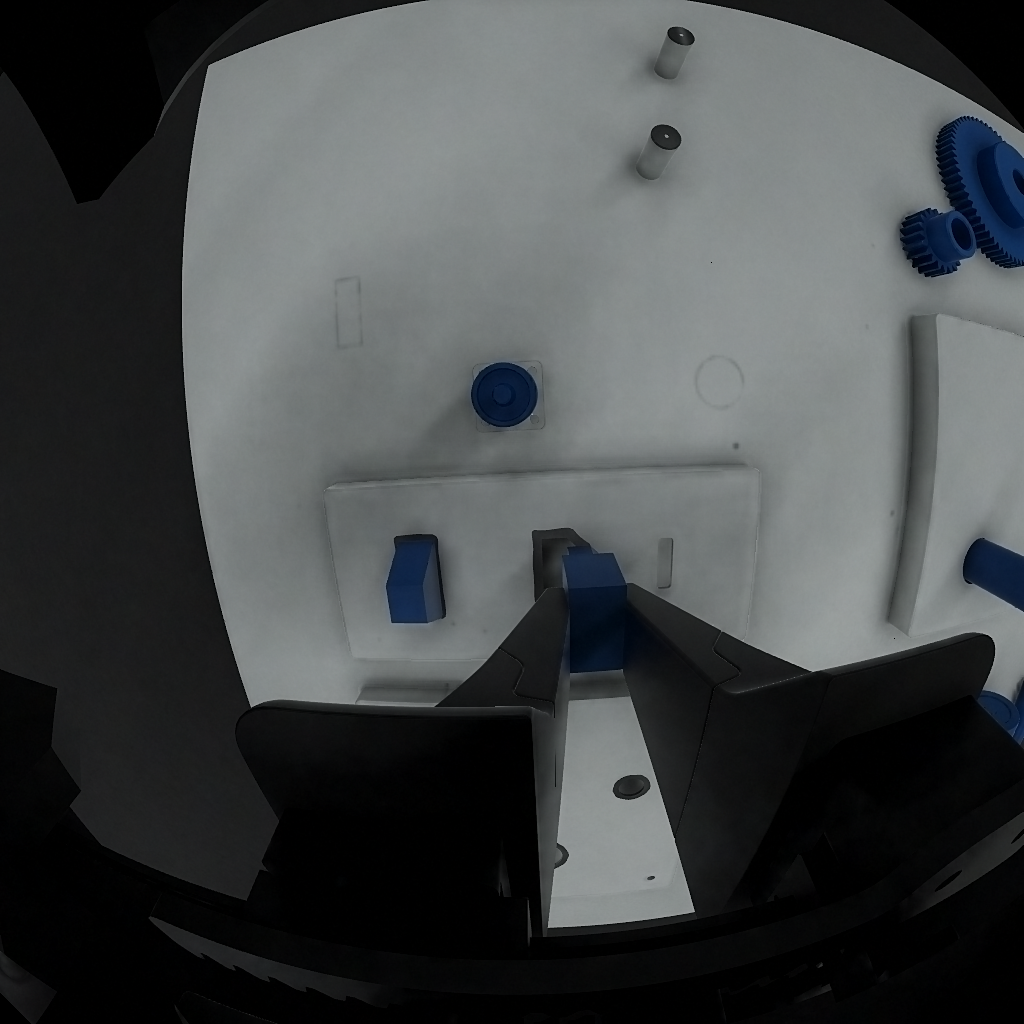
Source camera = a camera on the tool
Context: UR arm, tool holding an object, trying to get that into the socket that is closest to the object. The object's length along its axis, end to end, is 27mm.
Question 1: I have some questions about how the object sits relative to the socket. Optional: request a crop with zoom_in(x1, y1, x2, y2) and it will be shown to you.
zoom_in(500, 510, 660, 670)
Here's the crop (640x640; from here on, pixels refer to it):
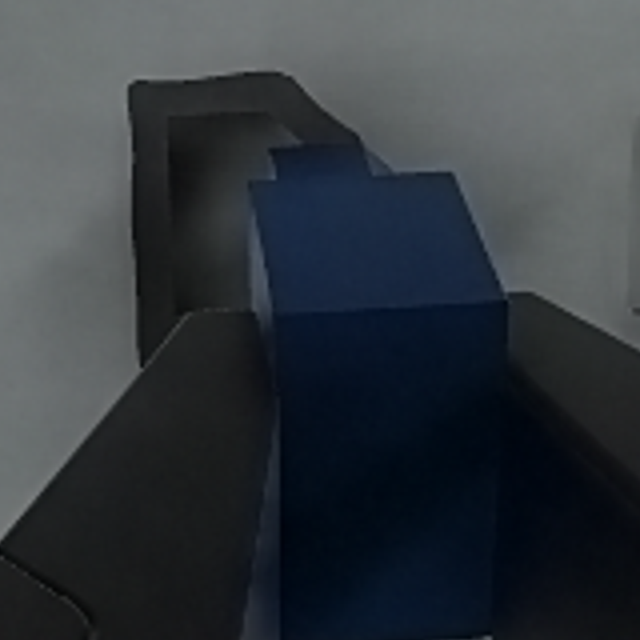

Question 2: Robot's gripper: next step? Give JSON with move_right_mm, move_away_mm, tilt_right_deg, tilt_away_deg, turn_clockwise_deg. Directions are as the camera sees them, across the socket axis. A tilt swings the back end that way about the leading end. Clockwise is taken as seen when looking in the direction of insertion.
{"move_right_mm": -5.0, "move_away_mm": -1.9, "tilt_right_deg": 0, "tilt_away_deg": -5, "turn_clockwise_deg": 0}
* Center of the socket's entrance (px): (248, 248)
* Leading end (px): (331, 263)
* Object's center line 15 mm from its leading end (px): (360, 376)
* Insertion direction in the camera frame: [0.04, -0.23, 0.97]
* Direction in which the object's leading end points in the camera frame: [0.02, -0.32, 0.95]
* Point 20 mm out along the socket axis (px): (270, 375)

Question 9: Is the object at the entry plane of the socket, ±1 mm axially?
Yes
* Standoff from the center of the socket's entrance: 1.0 mm
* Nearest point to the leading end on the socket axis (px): (249, 254)
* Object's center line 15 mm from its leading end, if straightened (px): (357, 356)
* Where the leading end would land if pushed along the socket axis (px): (329, 257)
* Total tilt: 5 degrees
